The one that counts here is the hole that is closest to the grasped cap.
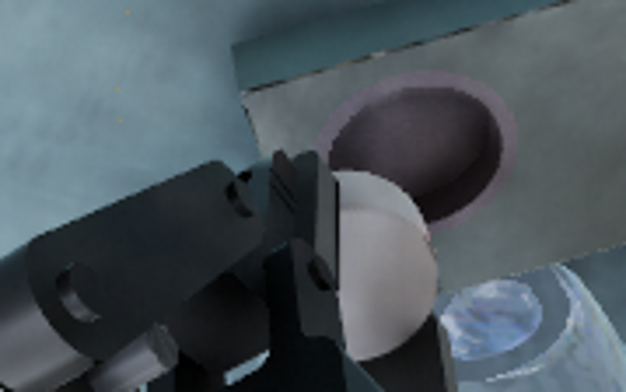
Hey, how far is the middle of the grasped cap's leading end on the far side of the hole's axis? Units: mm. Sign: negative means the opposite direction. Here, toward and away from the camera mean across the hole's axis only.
-5.1
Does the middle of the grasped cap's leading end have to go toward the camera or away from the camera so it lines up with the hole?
away
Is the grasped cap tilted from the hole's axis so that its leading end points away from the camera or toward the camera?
away
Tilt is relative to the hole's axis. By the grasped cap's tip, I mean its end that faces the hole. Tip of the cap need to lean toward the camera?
Yes
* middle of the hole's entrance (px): x=415, y=160
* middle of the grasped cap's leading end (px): x=341, y=245
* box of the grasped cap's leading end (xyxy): [255, 167, 425, 318]
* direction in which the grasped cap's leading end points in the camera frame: [-0.14, -0.46, 0.87]
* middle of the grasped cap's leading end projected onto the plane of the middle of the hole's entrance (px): x=322, y=166
